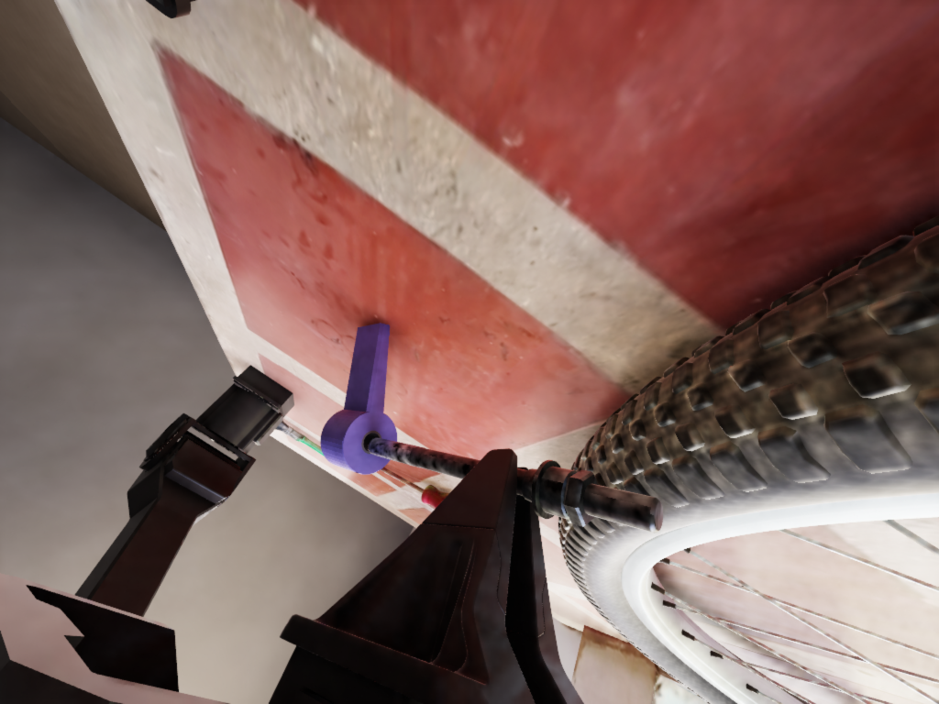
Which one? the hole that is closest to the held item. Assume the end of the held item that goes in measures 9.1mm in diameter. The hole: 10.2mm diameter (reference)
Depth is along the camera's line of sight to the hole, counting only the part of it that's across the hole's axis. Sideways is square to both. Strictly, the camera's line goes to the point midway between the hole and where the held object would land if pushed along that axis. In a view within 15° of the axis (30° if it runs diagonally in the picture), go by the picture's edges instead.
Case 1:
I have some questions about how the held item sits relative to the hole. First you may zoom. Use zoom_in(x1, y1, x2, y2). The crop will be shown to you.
zoom_in(330, 400, 430, 500)
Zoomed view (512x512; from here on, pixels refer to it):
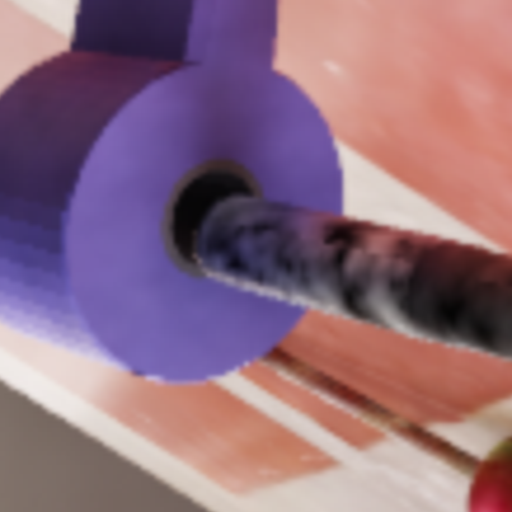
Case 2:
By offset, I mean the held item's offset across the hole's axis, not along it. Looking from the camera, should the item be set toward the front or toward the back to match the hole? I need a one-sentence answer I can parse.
It should be set toward the front.
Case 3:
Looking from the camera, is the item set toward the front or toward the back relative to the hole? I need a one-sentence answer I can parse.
It is set toward the back.
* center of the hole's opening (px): [214, 218]
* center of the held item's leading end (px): [227, 237]
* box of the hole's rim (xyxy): [171, 170, 255, 267]
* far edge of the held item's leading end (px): [262, 245]
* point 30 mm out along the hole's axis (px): [383, 256]
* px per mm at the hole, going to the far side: 8.0
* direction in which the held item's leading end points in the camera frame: [-0.73, 0.05, 0.69]
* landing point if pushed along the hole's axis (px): [221, 235]
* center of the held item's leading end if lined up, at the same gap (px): [220, 219]
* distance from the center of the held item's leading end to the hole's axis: 2.2 mm
